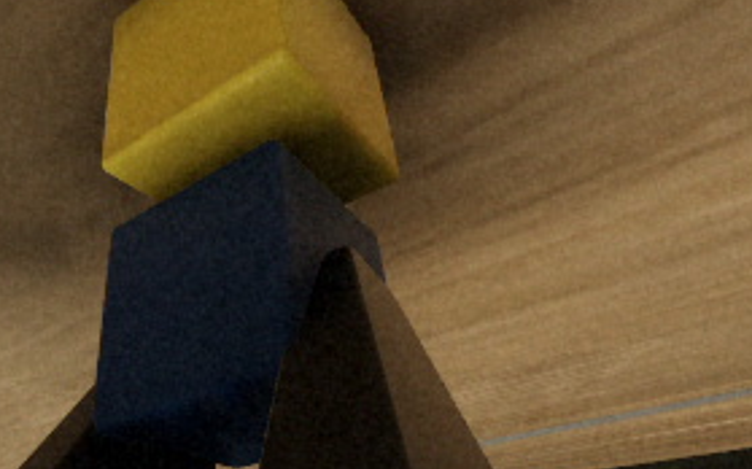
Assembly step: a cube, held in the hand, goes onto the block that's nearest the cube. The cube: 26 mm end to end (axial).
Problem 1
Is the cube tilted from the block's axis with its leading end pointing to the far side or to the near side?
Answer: Far side
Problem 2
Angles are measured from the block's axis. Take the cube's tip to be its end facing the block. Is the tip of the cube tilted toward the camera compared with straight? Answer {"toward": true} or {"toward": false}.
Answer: {"toward": false}
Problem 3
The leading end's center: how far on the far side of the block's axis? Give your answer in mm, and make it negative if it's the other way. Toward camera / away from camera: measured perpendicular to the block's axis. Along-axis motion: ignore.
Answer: 5
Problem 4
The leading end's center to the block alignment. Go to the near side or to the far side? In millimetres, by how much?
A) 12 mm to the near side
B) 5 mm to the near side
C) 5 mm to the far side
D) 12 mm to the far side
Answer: B
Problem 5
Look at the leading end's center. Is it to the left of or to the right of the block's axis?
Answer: Left
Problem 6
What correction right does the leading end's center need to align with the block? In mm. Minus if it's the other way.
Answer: 2
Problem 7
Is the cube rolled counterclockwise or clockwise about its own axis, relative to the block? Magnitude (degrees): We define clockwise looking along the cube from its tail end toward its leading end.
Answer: 0°
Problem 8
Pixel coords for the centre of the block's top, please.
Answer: (257, 176)
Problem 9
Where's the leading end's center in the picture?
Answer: (247, 231)
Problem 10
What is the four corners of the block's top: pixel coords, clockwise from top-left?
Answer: (95, 170), (284, 51), (404, 182), (240, 254)
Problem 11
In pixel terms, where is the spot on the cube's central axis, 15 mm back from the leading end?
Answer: (253, 337)
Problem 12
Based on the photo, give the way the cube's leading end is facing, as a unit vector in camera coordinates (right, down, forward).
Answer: [-0.06, -0.84, 0.53]
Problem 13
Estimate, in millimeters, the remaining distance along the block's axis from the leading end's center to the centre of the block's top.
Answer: 4 mm
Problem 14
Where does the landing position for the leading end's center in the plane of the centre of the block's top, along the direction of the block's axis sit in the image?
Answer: (246, 203)
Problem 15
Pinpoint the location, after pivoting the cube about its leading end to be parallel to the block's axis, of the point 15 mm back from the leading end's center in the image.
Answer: (254, 340)
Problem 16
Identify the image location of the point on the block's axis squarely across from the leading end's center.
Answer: (259, 206)
